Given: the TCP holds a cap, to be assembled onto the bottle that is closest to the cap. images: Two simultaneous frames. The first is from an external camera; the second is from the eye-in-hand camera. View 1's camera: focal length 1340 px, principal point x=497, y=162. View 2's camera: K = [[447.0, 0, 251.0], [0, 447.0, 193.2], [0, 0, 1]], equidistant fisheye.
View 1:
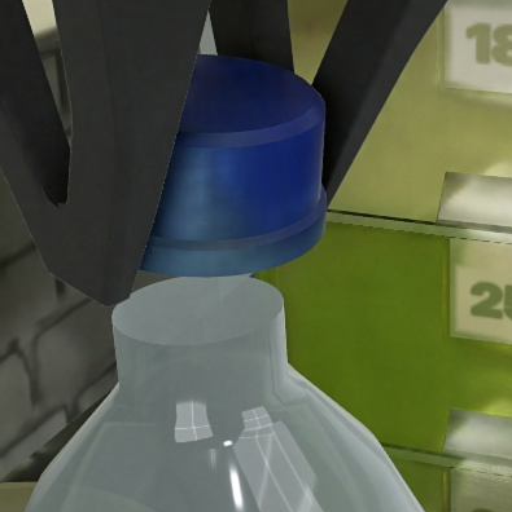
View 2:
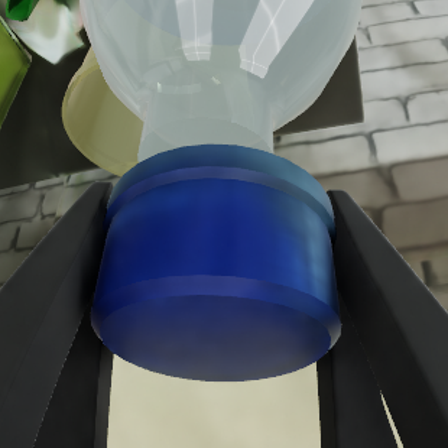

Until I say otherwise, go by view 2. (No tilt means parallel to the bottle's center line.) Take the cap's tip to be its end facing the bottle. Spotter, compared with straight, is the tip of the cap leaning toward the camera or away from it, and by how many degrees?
Away from the camera, 8°
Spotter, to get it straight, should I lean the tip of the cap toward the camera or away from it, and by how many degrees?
Toward the camera, 8°
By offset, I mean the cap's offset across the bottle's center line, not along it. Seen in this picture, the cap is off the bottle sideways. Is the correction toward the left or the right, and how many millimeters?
Toward the left, 3.1 mm
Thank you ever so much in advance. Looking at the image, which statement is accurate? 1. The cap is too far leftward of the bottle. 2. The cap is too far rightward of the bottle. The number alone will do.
2
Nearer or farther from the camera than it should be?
nearer
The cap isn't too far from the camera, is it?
No, it isn't.
